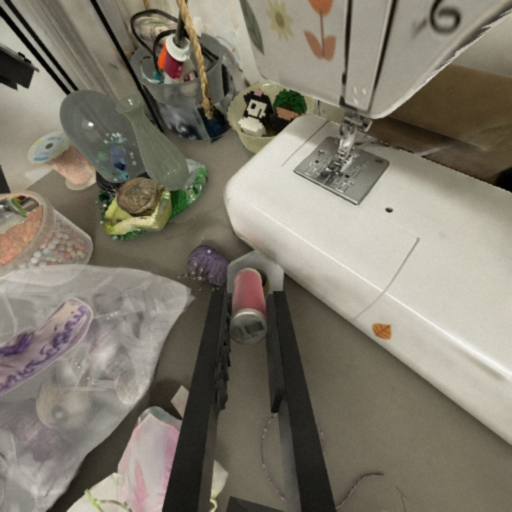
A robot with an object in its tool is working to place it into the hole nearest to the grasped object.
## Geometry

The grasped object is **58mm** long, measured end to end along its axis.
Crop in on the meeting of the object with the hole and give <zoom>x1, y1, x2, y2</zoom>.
<zoom>180, 220, 300, 340</zoom>
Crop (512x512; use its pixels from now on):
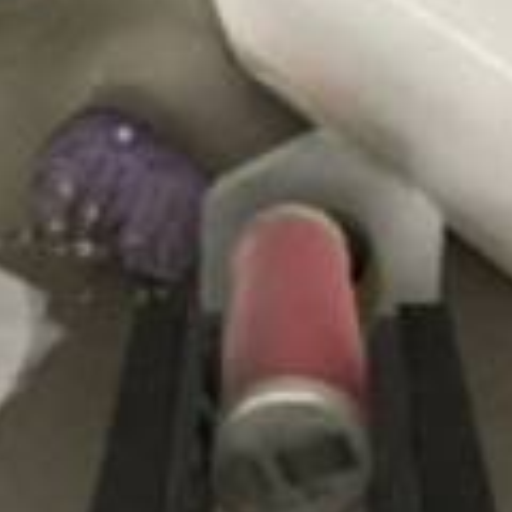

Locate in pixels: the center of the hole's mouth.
[320, 274]

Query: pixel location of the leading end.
[289, 257]

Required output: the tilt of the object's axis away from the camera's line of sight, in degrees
26

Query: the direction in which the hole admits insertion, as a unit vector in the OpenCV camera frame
[-0.03, -0.08, 1.00]

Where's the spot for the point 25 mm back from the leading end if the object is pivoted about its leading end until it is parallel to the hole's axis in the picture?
[288, 289]

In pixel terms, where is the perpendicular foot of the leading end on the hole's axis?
[322, 287]

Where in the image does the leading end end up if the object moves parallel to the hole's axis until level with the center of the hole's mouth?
[290, 246]

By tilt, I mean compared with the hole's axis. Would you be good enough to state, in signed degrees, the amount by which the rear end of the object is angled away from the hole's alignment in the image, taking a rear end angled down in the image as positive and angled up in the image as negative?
+15°

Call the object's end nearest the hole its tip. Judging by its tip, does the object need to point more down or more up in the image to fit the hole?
down

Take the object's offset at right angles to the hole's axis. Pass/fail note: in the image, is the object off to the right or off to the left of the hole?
Off to the left

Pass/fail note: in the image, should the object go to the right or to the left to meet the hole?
To the right

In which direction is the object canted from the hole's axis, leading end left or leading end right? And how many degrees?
1 degree left

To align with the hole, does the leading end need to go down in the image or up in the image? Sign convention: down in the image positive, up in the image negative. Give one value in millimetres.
+5.5

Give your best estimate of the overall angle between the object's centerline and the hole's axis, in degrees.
15
